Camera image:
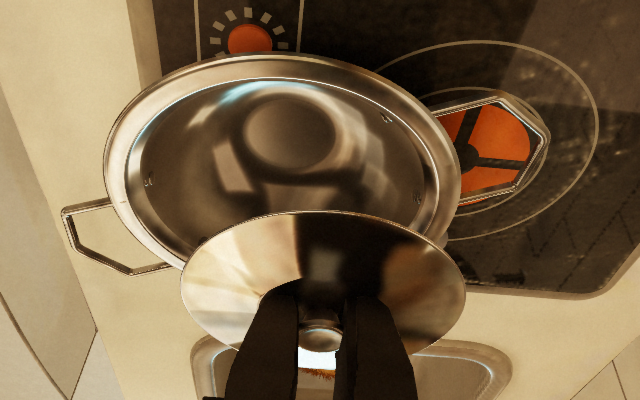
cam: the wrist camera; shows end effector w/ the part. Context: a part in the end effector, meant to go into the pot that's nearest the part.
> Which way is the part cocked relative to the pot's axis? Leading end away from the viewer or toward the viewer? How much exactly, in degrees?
away, 0.8°
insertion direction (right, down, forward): [0.02, -0.75, 0.67]
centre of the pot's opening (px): (284, 203)
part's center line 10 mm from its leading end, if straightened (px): (321, 332)
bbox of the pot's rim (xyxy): [130, 80, 436, 286]
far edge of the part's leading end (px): (315, 366)
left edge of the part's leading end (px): (181, 293)
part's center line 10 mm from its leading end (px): (320, 332)
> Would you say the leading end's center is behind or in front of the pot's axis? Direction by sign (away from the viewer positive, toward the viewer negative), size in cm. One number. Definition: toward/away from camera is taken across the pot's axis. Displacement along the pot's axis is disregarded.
+1.92
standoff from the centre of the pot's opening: 2.09 cm
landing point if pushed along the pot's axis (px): (323, 245)
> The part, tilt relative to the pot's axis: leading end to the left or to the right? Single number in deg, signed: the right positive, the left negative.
+1.1
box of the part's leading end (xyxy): [180, 208, 464, 367]
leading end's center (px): (322, 302)
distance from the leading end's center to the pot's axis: 2.30 cm
